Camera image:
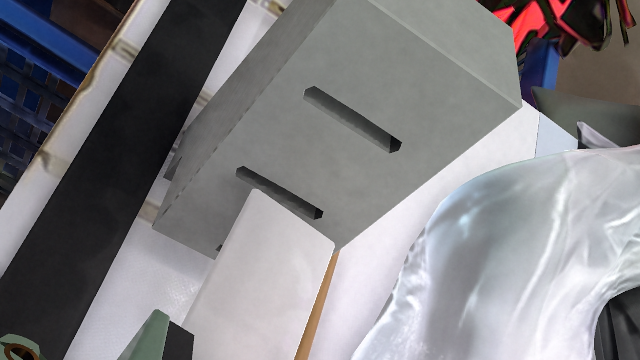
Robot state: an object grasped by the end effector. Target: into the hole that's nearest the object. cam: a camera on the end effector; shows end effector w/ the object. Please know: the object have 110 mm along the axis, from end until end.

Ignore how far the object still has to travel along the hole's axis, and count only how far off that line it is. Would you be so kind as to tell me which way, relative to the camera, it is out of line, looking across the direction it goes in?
Toward the camera

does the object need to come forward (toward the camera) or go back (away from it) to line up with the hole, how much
back, 5.2 mm

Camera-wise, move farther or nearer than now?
Farther

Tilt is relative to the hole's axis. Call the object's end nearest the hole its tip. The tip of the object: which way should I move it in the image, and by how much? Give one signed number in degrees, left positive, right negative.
9°

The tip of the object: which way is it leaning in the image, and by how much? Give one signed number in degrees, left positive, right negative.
-9°

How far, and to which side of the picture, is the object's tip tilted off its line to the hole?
9° to the right

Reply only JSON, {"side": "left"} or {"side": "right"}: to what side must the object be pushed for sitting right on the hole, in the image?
{"side": "left"}

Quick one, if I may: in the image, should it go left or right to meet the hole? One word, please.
left

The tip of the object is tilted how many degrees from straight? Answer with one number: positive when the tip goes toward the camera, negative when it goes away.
+2°
